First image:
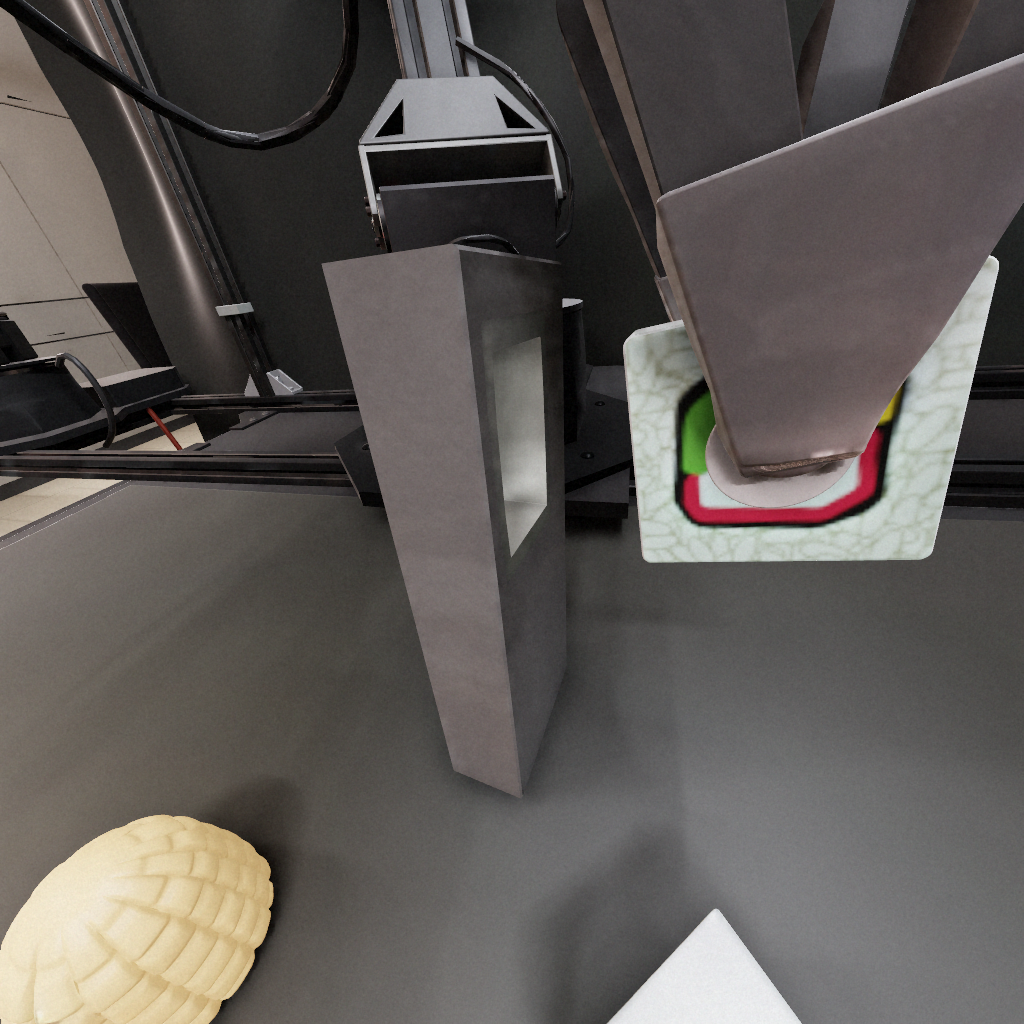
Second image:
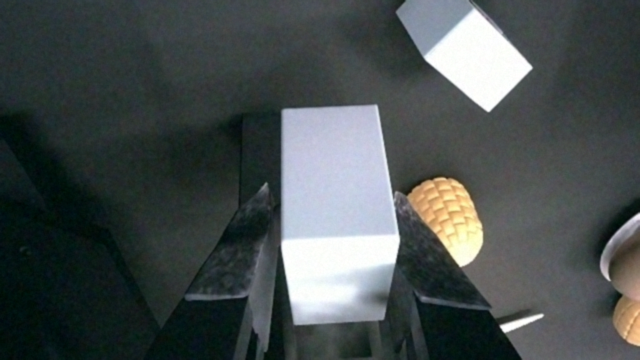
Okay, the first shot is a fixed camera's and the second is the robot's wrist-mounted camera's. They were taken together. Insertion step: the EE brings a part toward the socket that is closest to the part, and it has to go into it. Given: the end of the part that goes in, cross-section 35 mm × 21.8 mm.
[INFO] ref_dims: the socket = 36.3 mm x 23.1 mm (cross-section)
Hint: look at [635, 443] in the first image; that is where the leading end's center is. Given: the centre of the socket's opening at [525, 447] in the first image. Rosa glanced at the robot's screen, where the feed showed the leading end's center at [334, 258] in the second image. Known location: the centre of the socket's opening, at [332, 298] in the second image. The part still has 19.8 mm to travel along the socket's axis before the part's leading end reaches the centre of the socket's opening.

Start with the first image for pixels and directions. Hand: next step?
Swing the part's rear end 10° toward the bottom of the picture, pivoting on its leading end. Twist it 3° counterclockwise, as seen from its rear end. Shift the part 1.8 mm toward the bottom of the picture and 0.5 mm to the near side. Then guide it straight in.
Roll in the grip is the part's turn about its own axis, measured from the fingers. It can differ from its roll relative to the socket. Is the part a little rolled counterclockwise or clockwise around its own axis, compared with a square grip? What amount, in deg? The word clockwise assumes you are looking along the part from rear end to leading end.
Counterclockwise, 3°
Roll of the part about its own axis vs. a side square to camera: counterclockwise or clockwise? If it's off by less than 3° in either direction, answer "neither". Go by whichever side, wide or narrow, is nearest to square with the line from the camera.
Counterclockwise
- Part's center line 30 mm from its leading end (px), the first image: [855, 417]
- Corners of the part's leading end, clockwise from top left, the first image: [621, 336], [629, 331], [644, 509], [642, 563]
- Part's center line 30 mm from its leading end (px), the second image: [334, 184]
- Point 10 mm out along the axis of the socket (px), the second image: [335, 276]
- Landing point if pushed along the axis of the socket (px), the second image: [329, 303]
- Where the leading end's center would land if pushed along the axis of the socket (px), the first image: [527, 437]
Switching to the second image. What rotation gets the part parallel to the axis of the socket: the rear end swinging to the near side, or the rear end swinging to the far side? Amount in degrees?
Far side, 10°
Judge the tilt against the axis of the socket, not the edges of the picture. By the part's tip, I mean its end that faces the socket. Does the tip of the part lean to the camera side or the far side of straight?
It leans to the far side, by 10°.
